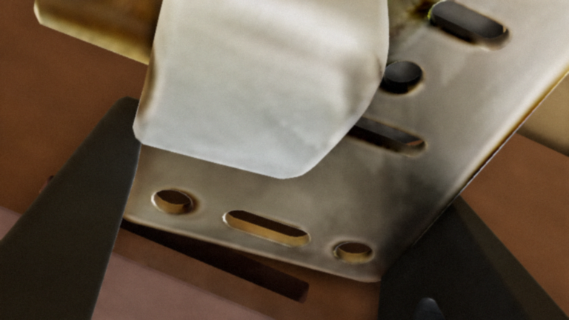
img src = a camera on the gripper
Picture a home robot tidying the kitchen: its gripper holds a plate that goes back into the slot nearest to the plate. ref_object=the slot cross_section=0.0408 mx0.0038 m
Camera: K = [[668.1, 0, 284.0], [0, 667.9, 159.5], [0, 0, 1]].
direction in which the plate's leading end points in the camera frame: [-0.34, 0.59, 0.73]
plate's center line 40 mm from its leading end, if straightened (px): (370, 36)
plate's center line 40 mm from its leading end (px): (368, 46)
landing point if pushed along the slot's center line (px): (238, 264)
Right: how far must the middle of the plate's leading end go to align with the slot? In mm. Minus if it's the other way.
-9.3
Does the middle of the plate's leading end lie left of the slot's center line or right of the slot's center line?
right
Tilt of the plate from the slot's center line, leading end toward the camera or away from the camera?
away
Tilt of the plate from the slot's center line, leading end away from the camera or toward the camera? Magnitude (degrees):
away, 2°
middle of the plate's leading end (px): (246, 249)
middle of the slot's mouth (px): (178, 240)
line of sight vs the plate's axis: 35°
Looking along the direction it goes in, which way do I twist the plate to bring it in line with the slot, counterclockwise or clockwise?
Twist it 9° clockwise.
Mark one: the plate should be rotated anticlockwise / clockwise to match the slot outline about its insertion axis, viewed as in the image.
clockwise
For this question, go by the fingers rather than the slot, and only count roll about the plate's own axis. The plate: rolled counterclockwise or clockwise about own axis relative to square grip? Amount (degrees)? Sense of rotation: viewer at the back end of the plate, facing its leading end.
clockwise, 3°
